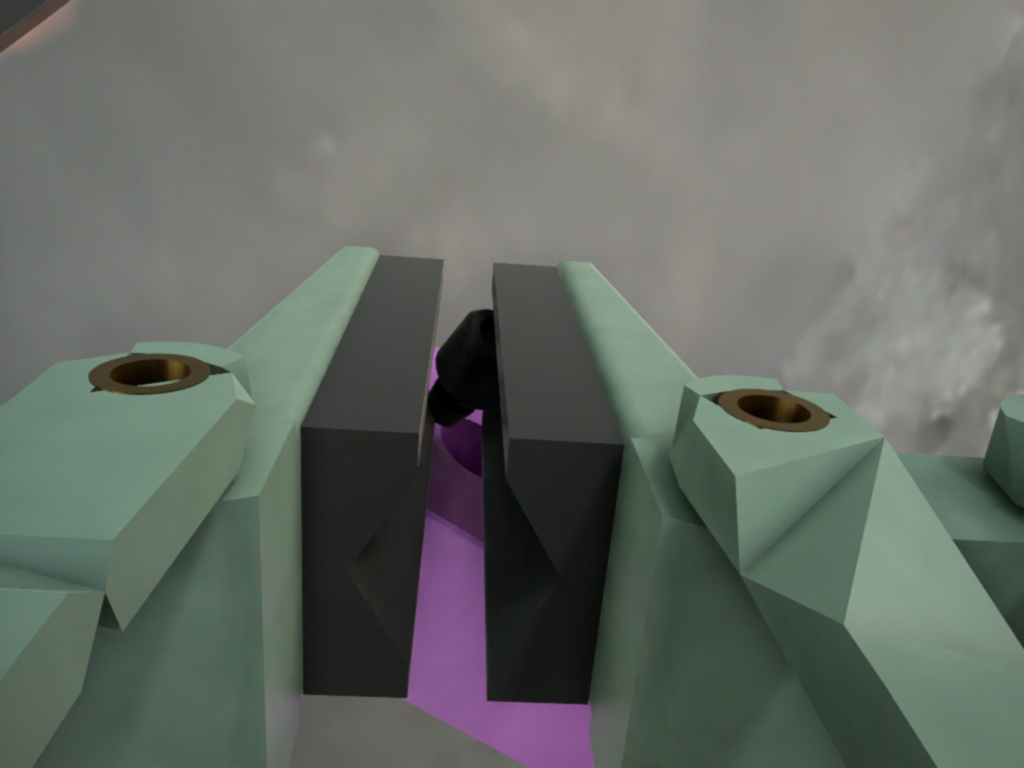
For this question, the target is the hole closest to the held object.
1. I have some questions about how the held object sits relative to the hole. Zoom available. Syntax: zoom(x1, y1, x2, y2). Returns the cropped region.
zoom(250, 210, 590, 550)
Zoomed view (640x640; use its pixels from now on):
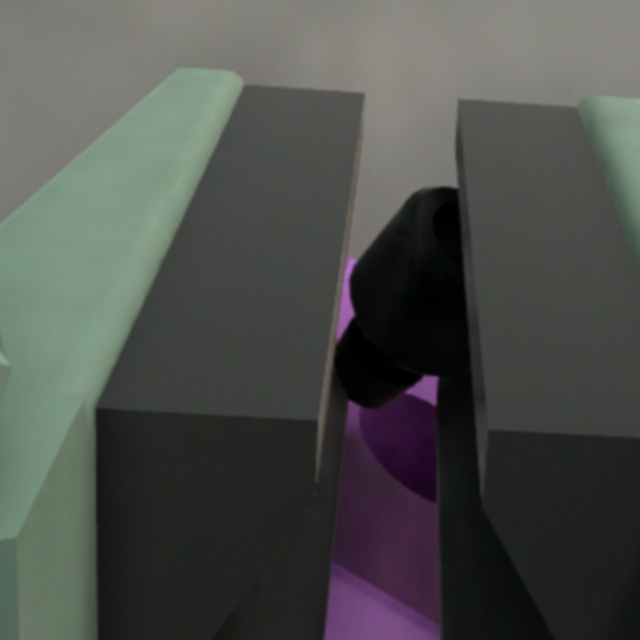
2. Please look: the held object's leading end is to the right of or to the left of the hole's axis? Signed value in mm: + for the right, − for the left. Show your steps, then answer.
Leading end at [358, 380], hole at [425, 448]
Gap along the axis ≈ 3.3 mm
Pushed straight in, it lands at [333, 414]
Its miss has a component of 93.6 px to the left
Scale that way ≈ 14.93 px/mm
Offset = 93.6 / 14.93 = 6.3 mm
Final answer: -6.3
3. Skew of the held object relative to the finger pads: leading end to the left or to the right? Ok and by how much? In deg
28° left
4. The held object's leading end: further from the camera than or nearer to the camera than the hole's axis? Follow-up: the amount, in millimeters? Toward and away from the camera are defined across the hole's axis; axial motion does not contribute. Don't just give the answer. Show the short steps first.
Leading end at [358, 380], hole at [425, 448]
Gap along the axis ≈ 3.3 mm
Pushed straight in, it lands at [333, 414]
Its miss has a component of 31.3 px nearer to the camera
Scale that way ≈ 8.01 px/mm
Offset = 31.3 / 8.01 = 3.9 mm
Final answer: 3.9 mm nearer
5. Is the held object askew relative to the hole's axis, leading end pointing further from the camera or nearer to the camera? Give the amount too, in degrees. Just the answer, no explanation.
9° further
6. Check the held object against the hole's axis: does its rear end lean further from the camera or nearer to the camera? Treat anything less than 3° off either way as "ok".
nearer
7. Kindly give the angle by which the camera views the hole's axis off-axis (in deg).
58
